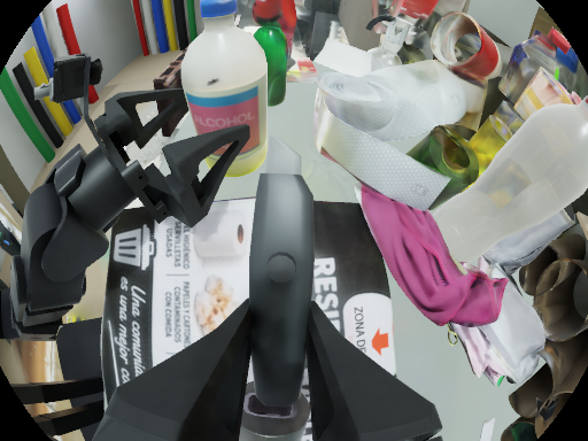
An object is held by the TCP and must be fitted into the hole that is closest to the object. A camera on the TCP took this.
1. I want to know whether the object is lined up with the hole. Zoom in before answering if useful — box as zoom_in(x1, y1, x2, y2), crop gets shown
zoom_in(210, 231, 420, 441)
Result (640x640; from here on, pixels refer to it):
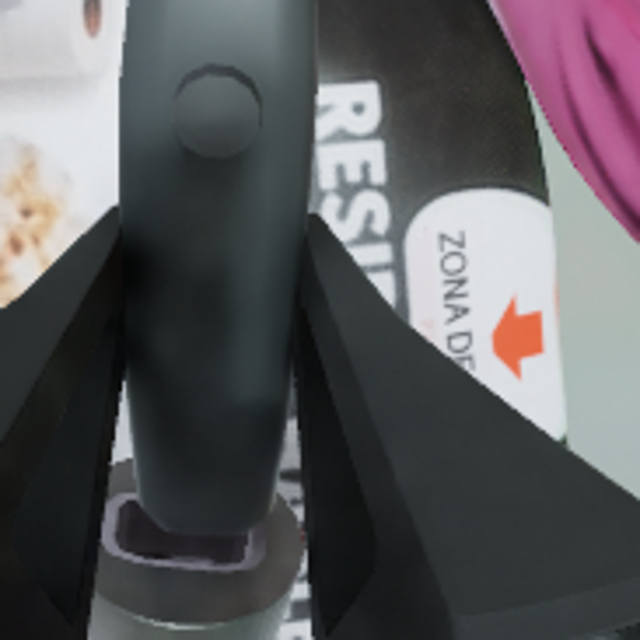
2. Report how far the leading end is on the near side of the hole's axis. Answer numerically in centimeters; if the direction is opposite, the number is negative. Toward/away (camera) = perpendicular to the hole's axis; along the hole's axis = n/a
-0.26
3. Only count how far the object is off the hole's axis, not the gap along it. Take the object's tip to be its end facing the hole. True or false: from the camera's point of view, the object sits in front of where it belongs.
False
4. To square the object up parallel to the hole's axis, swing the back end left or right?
Right
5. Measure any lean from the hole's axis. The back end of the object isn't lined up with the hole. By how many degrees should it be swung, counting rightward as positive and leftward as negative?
+5°
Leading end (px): [205, 517]
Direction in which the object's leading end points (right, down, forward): [-0.05, 0.99, 0.09]
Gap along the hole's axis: 0.24 cm
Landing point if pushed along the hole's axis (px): [204, 524]
